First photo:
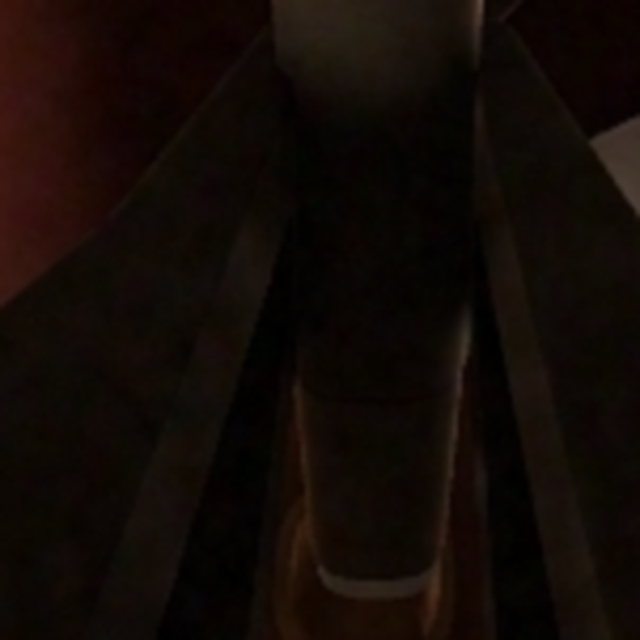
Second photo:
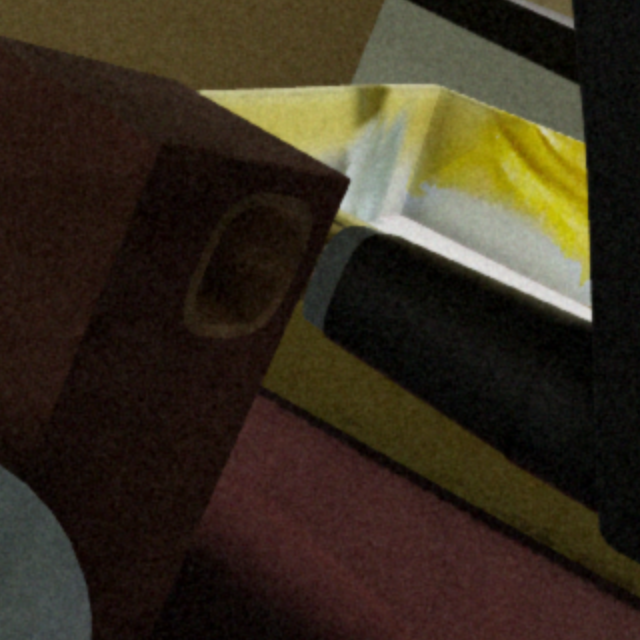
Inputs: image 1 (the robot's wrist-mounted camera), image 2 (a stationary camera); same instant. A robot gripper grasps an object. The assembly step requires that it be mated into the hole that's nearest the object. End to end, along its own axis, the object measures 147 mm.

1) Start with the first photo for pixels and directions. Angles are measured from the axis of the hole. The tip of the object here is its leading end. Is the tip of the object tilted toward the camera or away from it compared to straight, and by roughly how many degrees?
Away from the camera, 2°

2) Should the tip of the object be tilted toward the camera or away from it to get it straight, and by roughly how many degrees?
Toward the camera, 2°

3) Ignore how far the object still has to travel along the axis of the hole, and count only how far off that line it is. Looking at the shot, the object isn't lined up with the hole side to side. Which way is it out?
Right

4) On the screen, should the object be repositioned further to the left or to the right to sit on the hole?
It should be repositioned further to the left.

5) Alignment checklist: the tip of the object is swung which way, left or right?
right

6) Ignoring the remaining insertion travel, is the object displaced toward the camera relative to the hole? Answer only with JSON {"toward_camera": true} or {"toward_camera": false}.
{"toward_camera": true}

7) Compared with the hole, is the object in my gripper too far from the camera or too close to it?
It's too close to the camera.

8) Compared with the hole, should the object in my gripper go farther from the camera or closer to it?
It should go farther from the camera.
